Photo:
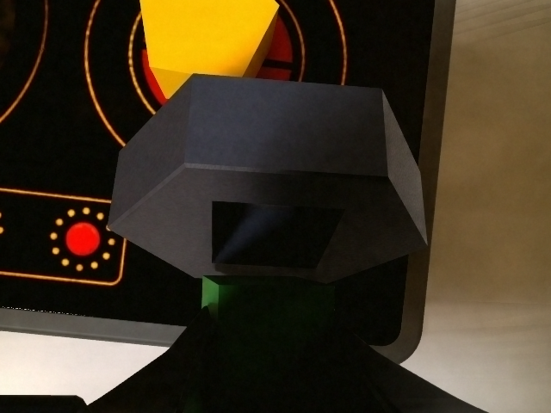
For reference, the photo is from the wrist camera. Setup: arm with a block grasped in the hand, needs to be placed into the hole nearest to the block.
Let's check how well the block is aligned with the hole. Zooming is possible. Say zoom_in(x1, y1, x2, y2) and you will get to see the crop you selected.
zoom_in(90, 73, 430, 413)
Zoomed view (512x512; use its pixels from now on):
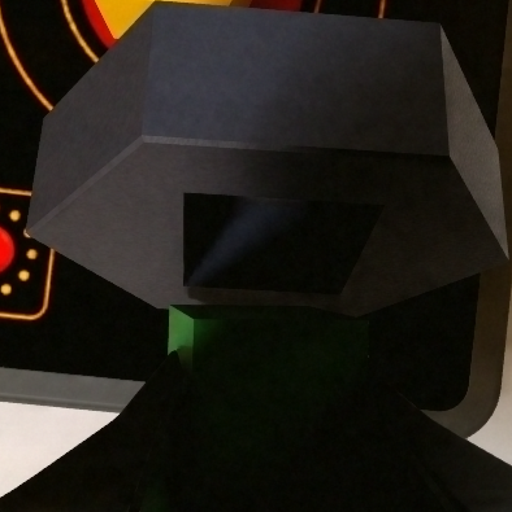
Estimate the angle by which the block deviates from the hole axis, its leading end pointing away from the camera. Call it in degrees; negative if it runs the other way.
-22
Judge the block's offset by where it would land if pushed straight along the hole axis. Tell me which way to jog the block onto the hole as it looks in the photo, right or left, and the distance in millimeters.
Right, 2.0 millimeters
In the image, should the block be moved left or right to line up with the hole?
Right
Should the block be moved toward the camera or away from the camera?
toward the camera
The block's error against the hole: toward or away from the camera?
Away
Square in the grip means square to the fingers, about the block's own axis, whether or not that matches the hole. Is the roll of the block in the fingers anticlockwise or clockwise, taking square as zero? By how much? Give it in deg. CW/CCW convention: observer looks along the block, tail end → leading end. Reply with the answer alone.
Clockwise, 9°
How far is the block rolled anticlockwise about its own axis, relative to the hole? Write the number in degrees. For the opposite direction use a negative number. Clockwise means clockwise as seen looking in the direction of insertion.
-7
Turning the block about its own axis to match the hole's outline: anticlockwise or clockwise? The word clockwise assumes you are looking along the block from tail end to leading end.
Anticlockwise
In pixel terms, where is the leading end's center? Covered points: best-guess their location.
(258, 311)
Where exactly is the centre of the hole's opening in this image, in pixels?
(272, 250)
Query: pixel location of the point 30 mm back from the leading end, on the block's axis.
(254, 497)
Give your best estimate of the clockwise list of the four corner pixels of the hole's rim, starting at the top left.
(183, 192), (385, 205), (340, 294), (183, 286)
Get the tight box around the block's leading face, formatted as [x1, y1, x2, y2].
[169, 304, 369, 319]
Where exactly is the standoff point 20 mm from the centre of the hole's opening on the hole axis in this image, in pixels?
(269, 370)
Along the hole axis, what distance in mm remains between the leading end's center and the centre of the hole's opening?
9.2 mm
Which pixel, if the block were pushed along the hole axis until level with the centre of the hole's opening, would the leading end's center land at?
(260, 259)
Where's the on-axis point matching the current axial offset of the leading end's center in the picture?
(271, 303)
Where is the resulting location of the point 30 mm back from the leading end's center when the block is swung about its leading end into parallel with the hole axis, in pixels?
(252, 503)
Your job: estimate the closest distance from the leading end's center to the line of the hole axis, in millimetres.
4.5 mm
